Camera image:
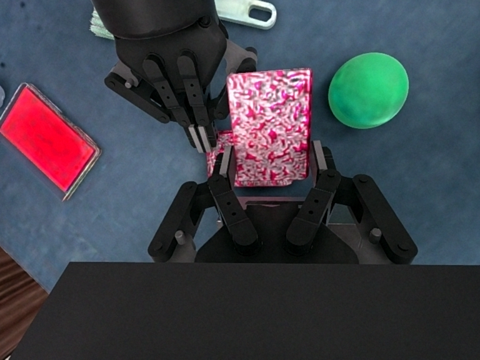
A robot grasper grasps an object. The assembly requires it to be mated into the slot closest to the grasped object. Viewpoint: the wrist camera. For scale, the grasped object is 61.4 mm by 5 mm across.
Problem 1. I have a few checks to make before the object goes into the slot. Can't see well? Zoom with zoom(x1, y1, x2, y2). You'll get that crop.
zoom(190, 50, 390, 250)
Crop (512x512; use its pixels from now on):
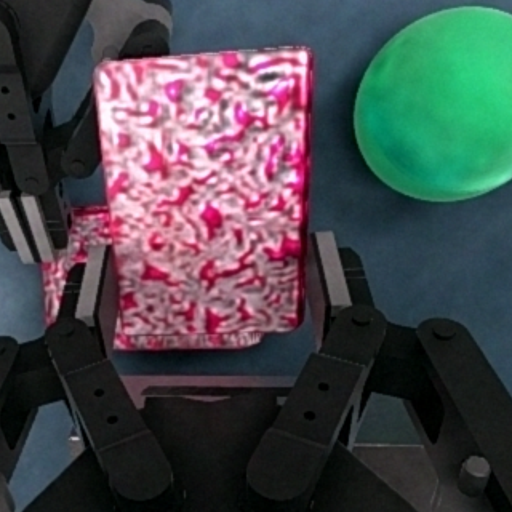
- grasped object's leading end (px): [212, 333]
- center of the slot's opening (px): [226, 391]
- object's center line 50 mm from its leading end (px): [207, 191]
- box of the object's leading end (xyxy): [127, 327, 299, 338]
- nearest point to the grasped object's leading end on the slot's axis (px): [225, 330]
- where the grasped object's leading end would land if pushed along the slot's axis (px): [214, 394]
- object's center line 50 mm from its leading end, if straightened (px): [207, 190]
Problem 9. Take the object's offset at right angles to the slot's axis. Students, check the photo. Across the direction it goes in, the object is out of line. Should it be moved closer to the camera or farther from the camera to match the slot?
Farther
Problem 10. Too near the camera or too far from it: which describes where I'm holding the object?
Too near the camera.
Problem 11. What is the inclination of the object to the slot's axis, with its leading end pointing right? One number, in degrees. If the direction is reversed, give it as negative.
0
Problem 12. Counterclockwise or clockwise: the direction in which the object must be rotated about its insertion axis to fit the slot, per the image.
clockwise
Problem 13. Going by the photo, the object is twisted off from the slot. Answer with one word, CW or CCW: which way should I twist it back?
CW
